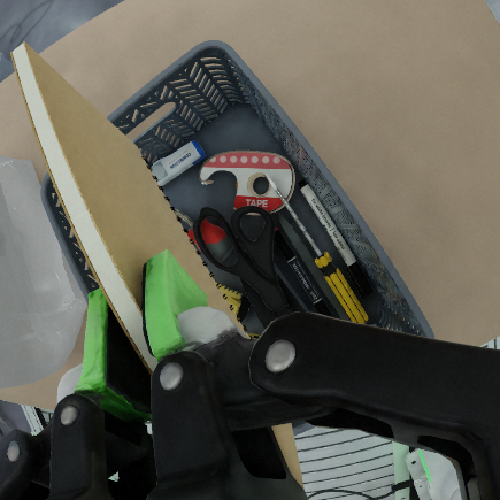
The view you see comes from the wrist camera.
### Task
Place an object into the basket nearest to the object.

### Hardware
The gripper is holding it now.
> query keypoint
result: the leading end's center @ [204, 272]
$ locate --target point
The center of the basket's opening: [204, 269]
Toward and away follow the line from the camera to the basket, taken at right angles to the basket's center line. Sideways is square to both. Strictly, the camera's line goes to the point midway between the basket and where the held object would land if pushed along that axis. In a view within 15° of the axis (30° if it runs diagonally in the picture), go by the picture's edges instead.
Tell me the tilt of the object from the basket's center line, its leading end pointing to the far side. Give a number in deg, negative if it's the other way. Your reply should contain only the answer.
11
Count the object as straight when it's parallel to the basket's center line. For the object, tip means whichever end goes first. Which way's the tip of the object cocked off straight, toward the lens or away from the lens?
Away
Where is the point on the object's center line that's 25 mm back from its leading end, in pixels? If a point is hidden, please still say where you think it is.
[198, 274]
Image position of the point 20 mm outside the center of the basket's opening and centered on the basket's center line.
[194, 273]
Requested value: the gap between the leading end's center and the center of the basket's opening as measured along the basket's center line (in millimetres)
2.8 mm
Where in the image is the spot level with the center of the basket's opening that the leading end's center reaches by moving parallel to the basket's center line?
[205, 271]
